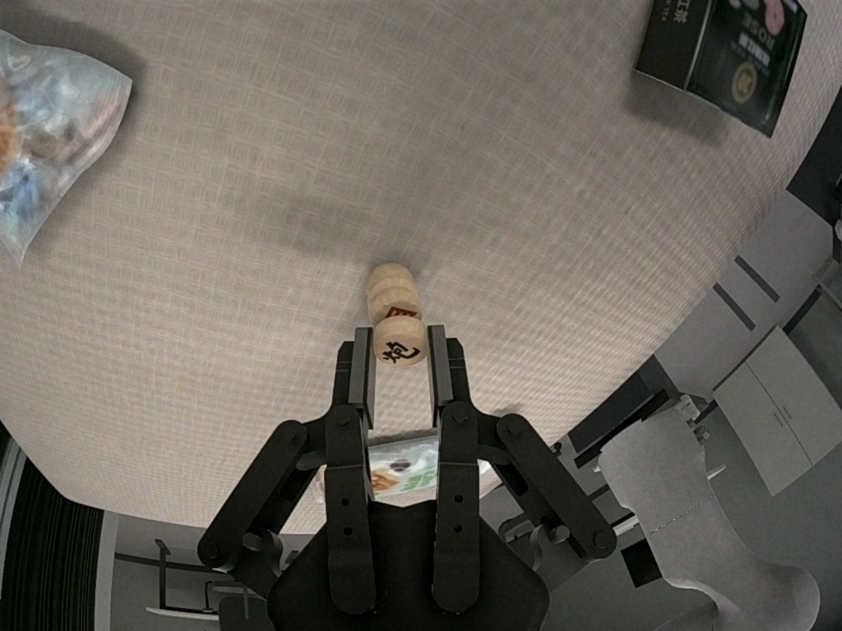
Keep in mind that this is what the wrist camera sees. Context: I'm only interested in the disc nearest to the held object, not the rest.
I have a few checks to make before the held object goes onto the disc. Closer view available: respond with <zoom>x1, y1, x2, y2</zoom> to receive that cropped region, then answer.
<zoom>350, 280, 450, 380</zoom>
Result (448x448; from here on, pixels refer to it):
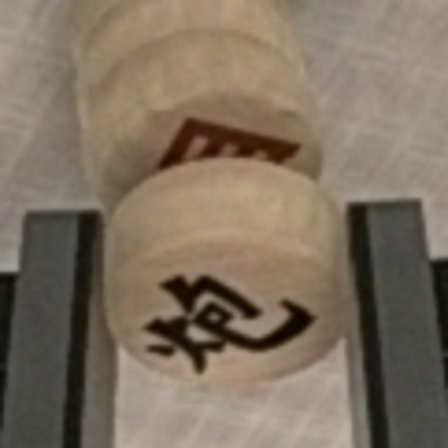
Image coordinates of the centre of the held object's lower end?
x=228, y=233
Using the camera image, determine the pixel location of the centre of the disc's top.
x=212, y=179
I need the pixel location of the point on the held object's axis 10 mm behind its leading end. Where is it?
x=229, y=313
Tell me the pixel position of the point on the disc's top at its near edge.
x=191, y=96
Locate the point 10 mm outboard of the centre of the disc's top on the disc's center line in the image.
x=230, y=251
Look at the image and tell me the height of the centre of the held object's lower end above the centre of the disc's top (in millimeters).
7.4
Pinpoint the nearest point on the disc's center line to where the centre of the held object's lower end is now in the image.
x=225, y=231
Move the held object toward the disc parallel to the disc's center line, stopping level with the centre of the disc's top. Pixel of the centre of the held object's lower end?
x=214, y=181
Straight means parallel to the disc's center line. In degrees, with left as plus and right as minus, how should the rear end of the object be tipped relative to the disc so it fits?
-10°
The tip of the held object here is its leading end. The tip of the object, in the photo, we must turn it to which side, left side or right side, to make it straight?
left
